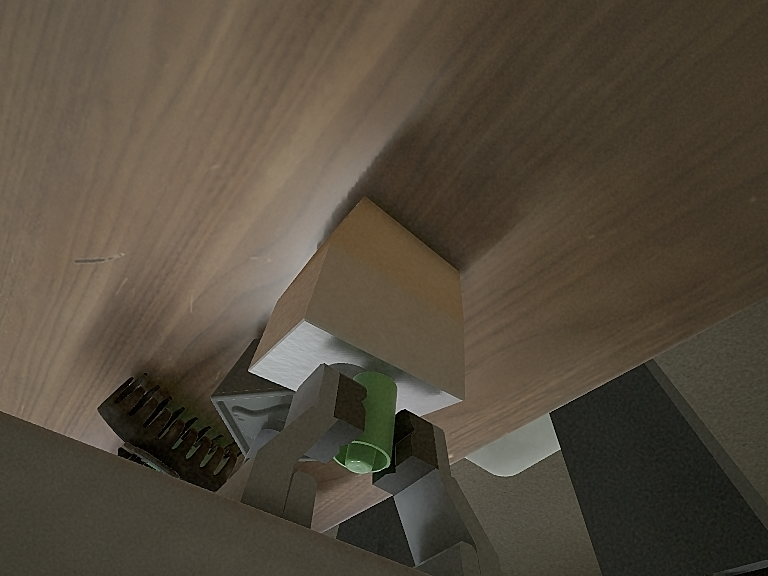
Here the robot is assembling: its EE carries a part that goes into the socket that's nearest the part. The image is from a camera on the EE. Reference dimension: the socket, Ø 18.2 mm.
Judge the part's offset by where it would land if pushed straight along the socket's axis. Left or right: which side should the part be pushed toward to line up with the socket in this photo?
left
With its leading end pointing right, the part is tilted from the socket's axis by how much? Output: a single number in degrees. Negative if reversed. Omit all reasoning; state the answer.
+2
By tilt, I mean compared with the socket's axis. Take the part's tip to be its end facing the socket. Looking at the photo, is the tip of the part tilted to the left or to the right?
To the right.
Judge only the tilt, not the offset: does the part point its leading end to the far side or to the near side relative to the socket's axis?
far side
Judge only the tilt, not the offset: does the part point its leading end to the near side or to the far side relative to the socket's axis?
far side
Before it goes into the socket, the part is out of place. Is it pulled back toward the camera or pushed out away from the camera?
Pulled back
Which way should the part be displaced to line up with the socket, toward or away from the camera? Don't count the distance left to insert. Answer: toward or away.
away
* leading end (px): (374, 386)
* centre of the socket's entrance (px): (349, 376)
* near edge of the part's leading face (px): (378, 372)
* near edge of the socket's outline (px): (350, 363)
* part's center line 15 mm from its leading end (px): (366, 427)
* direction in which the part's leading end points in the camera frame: [0.14, -0.61, 0.78]
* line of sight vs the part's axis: 54°
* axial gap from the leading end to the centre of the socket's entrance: 5 mm
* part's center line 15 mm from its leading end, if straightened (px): (366, 431)
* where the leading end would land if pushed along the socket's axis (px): (376, 372)
